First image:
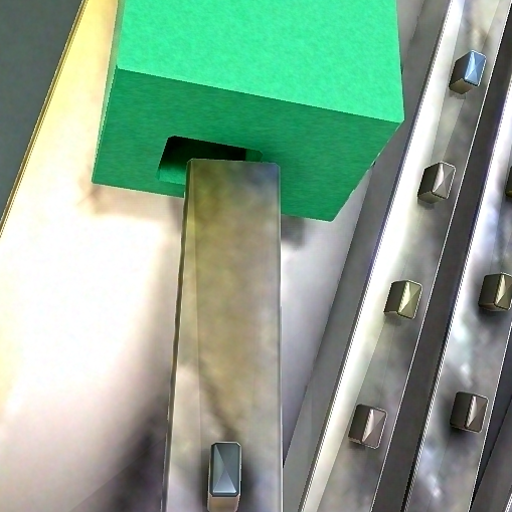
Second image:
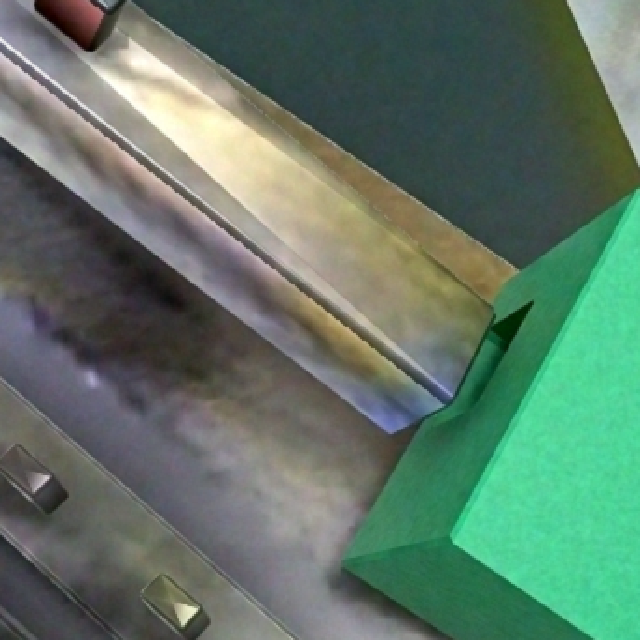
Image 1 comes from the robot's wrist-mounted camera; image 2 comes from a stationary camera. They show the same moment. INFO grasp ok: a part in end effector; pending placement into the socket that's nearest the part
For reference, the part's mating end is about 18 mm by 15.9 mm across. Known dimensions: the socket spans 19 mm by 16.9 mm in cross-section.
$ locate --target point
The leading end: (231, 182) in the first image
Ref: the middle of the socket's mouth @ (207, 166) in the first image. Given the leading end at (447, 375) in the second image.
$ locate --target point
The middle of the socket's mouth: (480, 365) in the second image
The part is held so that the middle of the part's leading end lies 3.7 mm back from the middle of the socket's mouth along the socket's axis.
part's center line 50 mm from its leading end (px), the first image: (223, 419)
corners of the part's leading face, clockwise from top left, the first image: (187, 154), (280, 159), (273, 208), (186, 203)
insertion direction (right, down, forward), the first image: [0.01, -0.85, 0.53]
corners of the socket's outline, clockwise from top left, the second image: (485, 330), (536, 297), (474, 406), (427, 430)
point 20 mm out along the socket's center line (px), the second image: (367, 282)
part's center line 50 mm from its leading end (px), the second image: (149, 135)
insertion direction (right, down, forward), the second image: [0.79, 0.57, 0.20]
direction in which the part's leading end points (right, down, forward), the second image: [0.75, 0.60, 0.29]
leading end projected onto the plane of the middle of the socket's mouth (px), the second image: (468, 390)
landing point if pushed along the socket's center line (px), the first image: (232, 166)
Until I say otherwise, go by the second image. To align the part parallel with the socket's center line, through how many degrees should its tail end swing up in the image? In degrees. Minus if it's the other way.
-2.9
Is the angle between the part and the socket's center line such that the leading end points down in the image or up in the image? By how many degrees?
down, 2.9°
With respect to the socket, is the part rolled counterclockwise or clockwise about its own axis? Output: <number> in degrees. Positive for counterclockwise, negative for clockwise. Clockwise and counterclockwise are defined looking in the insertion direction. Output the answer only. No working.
11.1
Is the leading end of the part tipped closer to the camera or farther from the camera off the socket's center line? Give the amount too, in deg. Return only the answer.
farther, 5.1°
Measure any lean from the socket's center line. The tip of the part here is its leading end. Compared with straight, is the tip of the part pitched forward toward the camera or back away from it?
The tip is pitched back away from the camera.
